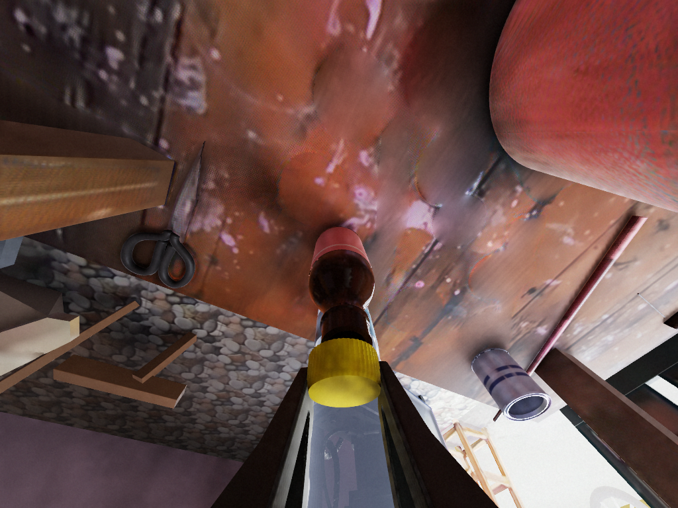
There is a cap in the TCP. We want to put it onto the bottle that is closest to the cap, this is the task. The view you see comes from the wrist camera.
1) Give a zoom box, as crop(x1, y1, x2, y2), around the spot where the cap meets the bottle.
crop(270, 290, 400, 420)
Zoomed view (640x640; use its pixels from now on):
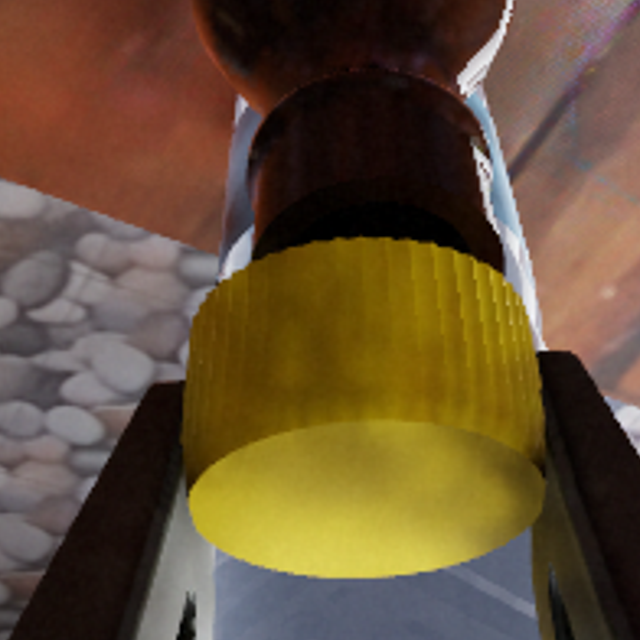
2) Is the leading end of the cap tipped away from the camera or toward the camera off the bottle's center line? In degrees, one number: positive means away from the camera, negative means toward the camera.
-10.7
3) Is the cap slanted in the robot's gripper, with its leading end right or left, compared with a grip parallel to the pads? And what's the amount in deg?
Right, 0.1 deg
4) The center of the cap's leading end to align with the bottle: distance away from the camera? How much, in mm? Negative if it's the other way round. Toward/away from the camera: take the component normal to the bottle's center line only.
-1
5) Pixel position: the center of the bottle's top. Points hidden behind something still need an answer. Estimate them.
[377, 275]
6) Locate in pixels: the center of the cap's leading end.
[360, 335]
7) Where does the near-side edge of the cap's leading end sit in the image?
[351, 236]
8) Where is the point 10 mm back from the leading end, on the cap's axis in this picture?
[365, 453]
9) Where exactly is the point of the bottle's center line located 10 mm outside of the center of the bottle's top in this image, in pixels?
[385, 367]
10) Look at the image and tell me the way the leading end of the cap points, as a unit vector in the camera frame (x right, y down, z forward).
[-0.03, -0.56, 0.83]
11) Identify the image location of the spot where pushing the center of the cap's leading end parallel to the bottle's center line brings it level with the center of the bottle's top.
[357, 281]
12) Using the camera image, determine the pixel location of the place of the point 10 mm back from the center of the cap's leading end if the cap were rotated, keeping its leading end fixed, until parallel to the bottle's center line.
[366, 440]
